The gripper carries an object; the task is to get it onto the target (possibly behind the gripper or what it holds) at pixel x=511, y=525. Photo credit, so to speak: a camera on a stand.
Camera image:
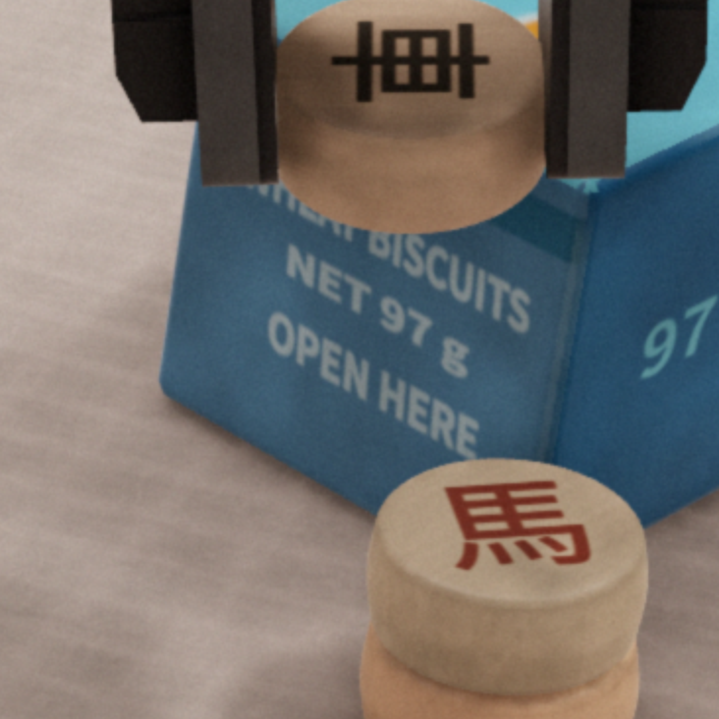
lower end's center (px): [410, 159]
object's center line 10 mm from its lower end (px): [410, 65]
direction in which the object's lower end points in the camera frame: [-0.01, 0.83, 0.55]
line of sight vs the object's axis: 55.5°
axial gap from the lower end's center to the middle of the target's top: 31 mm
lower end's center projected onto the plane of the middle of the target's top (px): [390, 457]

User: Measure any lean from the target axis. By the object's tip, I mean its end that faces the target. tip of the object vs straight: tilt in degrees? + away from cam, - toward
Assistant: +6.1°

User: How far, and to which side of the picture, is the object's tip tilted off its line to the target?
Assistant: 3.3° to the right

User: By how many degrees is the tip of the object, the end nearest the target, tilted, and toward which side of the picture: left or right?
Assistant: 3.3° to the right

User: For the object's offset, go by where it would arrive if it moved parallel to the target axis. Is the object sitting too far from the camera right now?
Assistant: Yes

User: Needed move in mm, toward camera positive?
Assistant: 10 mm
